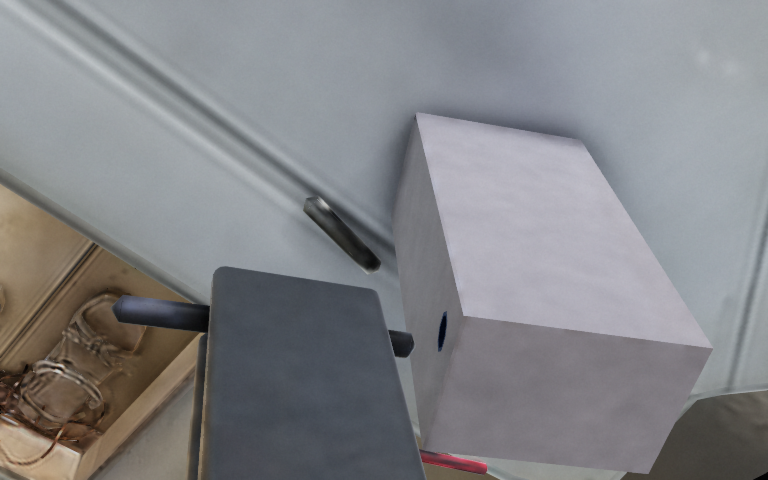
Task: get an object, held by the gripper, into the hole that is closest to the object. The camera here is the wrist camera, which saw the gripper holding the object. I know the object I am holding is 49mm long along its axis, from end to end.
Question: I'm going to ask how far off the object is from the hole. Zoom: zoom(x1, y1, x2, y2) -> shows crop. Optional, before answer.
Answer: zoom(370, 290, 480, 400)
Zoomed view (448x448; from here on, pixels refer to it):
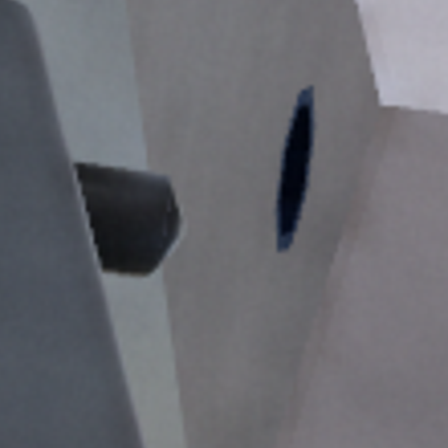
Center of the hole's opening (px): (294, 169)
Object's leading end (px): (190, 230)
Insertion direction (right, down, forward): [0.98, 0.14, 0.16]
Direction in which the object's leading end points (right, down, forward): [0.95, 0.16, 0.27]
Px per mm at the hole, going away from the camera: 5.6
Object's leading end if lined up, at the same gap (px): (162, 152)
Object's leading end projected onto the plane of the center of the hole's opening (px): (329, 247)

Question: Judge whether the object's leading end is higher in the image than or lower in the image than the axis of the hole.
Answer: Lower

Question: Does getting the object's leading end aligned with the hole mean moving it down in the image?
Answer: No

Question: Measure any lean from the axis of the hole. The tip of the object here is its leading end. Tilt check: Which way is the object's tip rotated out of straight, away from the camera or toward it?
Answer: The tip is rotated 7° away from the camera.

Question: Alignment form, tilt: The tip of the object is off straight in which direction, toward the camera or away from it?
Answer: The tip is off straight by 7° away from the camera.

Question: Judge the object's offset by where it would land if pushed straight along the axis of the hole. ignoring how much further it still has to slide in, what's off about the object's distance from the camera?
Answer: it's too close

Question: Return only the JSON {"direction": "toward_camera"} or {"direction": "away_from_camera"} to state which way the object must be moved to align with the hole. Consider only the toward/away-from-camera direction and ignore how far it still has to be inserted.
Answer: {"direction": "away_from_camera"}
